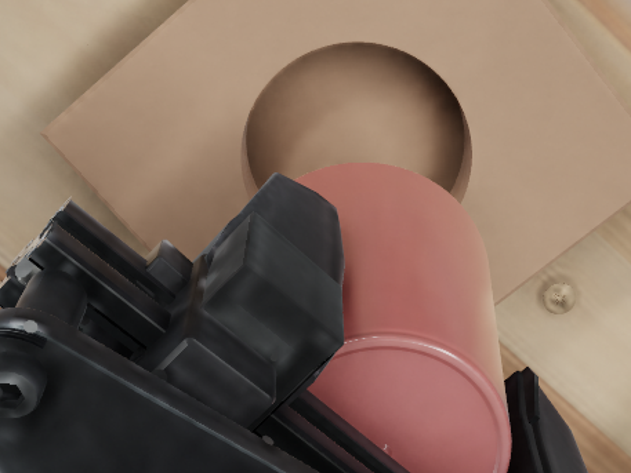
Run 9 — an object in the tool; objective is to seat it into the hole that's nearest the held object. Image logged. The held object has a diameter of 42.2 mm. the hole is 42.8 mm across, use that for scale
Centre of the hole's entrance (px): (356, 159)
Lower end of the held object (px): (359, 286)
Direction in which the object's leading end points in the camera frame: [-0.03, -0.41, 0.91]
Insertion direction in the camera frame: [0.01, -0.34, 0.94]
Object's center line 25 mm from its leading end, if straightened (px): (362, 341)
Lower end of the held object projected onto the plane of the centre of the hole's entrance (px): (356, 227)
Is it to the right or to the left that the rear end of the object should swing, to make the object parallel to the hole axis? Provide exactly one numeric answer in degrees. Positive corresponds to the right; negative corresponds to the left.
-2
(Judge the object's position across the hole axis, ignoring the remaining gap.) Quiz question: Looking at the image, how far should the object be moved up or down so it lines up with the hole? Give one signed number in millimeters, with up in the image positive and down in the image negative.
+13.1 mm
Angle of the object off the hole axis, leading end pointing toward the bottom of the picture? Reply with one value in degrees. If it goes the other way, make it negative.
-4
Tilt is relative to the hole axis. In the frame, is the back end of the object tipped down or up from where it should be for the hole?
down
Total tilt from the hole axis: 5°
